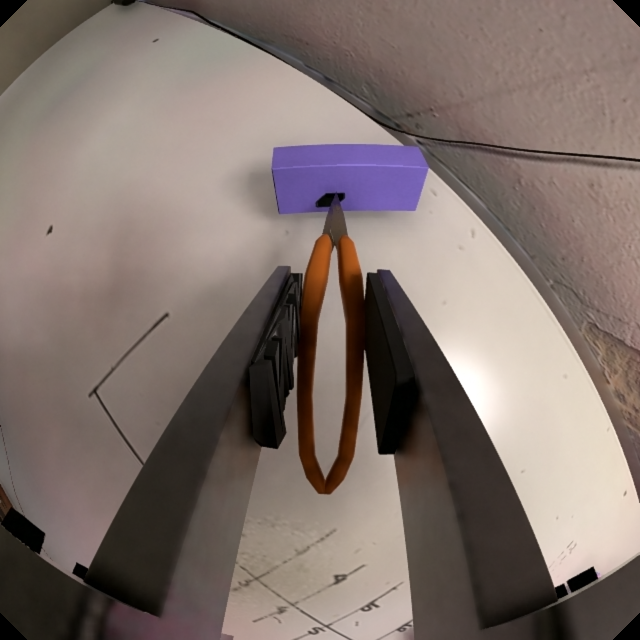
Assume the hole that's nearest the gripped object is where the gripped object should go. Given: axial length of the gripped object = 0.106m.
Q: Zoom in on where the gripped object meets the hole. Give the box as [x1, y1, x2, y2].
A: [280, 150, 380, 250]
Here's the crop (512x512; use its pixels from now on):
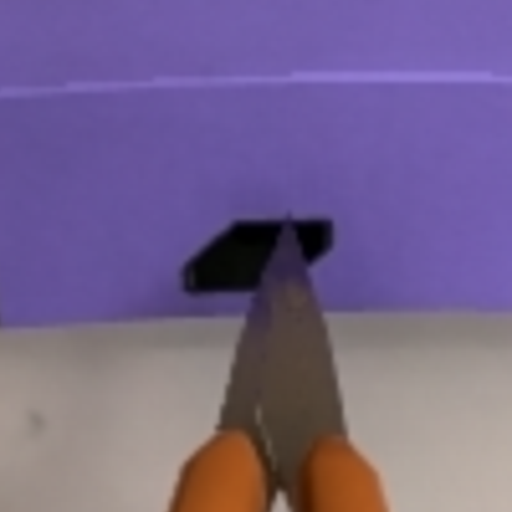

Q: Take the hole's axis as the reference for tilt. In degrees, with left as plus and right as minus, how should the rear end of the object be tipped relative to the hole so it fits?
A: -6°

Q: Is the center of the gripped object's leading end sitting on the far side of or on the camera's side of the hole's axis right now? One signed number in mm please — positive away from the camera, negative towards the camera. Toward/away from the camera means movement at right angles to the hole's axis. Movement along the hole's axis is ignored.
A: -5.6

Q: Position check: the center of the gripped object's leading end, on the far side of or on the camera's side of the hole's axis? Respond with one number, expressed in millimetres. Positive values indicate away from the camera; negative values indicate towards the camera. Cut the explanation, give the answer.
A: -5.6

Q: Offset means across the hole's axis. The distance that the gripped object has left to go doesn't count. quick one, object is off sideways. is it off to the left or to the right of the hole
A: to the right

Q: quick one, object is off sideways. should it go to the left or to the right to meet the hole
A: to the left
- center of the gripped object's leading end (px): (286, 215)
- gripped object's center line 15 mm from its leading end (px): (283, 346)
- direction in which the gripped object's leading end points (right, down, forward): [0.05, -0.90, 0.43]
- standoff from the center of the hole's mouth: 1.7 mm
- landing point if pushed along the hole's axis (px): (284, 202)
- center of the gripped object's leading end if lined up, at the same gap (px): (258, 269)
